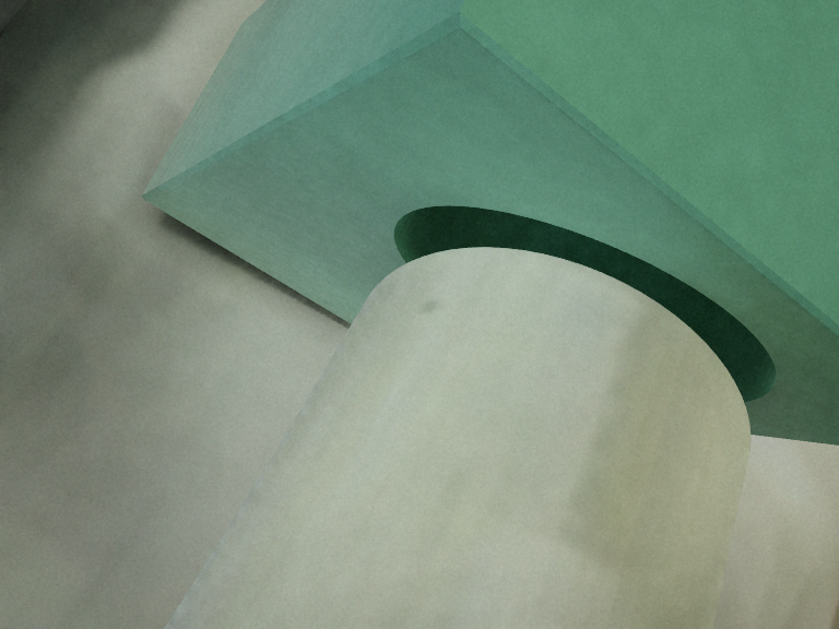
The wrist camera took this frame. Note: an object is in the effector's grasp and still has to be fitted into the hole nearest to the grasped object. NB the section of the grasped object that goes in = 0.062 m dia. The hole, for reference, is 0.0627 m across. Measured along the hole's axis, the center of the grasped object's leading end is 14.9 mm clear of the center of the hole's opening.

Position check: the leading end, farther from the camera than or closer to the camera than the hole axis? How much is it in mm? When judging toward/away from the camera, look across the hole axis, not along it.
0.0 mm
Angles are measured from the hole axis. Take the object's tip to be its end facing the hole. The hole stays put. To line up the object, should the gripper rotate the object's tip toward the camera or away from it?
Rotate the tip 24.3° toward the camera.
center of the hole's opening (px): (573, 314)
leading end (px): (541, 400)
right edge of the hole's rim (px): (765, 394)
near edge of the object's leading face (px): (597, 267)
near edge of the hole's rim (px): (604, 242)
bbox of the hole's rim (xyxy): [393, 205, 775, 403]
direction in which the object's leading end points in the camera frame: [0.39, -0.68, 0.62]
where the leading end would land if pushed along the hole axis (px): (577, 315)
